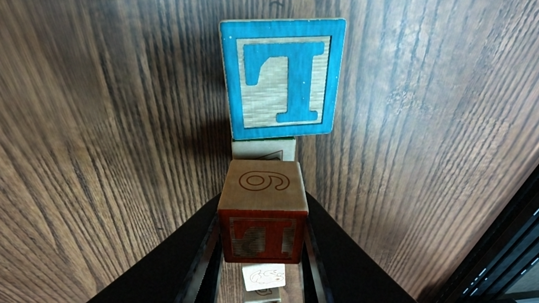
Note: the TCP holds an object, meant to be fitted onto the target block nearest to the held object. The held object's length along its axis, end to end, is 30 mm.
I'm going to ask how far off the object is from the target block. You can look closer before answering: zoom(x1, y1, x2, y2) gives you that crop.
zoom(160, 80, 340, 260)
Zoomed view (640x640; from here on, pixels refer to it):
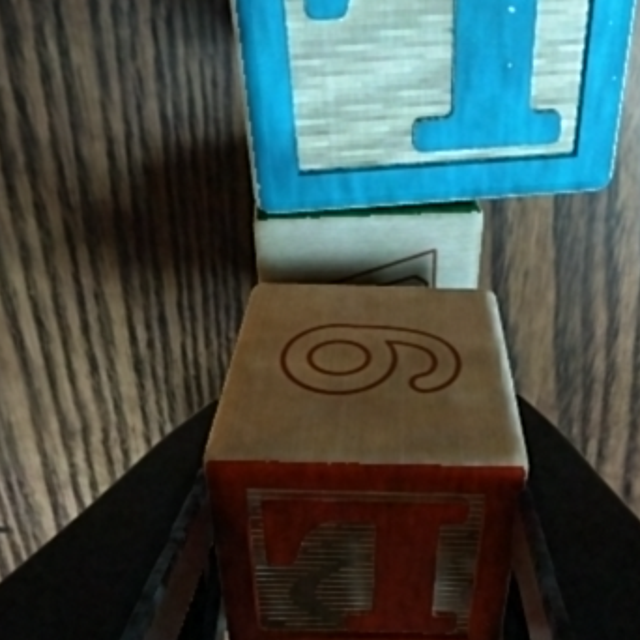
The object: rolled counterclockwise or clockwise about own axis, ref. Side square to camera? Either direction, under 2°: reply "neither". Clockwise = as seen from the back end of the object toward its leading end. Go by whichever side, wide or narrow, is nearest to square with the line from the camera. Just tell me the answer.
neither
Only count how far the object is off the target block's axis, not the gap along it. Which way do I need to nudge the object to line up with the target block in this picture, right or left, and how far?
Right, 1 mm
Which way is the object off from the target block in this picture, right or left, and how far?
Left, 1 mm
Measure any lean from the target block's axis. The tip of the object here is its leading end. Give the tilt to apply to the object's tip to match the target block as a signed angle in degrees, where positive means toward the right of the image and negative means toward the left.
-7°
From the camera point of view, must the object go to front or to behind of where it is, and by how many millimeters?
To front, 5 mm
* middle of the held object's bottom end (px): (372, 375)
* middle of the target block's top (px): (370, 311)
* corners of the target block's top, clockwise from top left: (251, 218), (486, 210), (470, 389), (267, 402)
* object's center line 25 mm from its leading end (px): (366, 530)
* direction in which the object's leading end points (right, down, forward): [0.01, -0.51, 0.86]
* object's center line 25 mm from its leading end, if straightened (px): (393, 528)
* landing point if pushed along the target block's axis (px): (368, 343)
